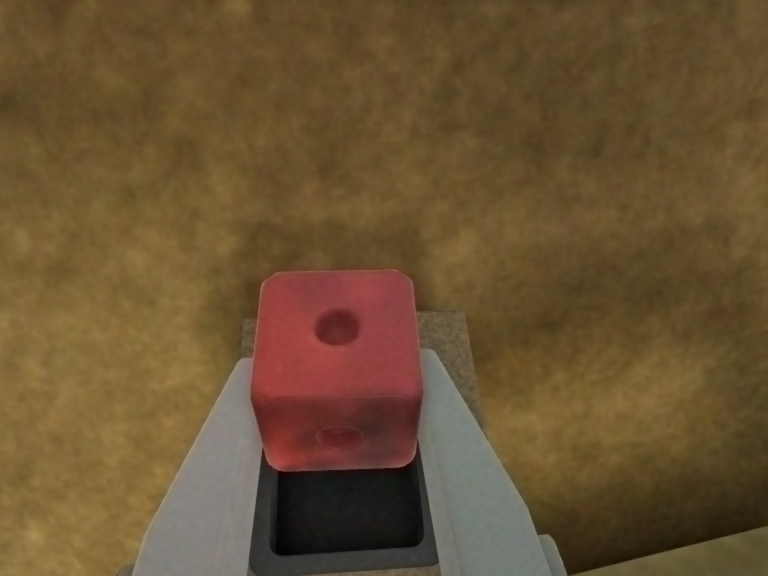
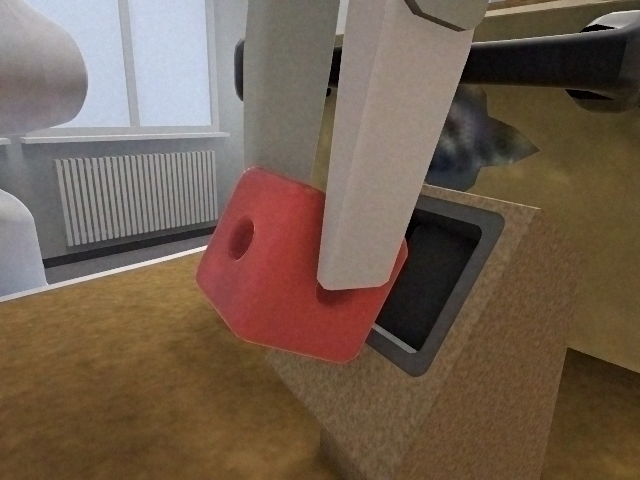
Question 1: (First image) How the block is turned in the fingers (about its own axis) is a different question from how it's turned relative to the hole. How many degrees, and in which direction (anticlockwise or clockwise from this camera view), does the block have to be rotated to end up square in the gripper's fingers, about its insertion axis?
2°, anticlockwise
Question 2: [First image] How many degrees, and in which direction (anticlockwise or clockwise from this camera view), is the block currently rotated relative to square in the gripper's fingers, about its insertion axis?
2°, clockwise
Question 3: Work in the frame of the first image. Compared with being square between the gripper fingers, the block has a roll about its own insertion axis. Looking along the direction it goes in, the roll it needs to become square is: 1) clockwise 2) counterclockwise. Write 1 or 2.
2
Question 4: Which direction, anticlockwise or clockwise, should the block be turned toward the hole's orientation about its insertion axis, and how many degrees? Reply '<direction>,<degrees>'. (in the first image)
anticlockwise,2
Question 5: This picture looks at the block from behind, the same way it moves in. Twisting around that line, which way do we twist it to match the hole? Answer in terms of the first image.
Counterclockwise.
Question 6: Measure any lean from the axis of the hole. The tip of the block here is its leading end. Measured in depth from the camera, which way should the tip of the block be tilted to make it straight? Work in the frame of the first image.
Away from the camera
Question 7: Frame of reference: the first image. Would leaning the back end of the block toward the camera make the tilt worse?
No
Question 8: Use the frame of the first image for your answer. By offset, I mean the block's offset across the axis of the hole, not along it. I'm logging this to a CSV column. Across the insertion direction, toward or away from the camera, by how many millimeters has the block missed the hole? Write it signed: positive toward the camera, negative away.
-10
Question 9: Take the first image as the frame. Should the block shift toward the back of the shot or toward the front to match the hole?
Toward the front
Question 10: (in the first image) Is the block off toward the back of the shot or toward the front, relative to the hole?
Toward the back
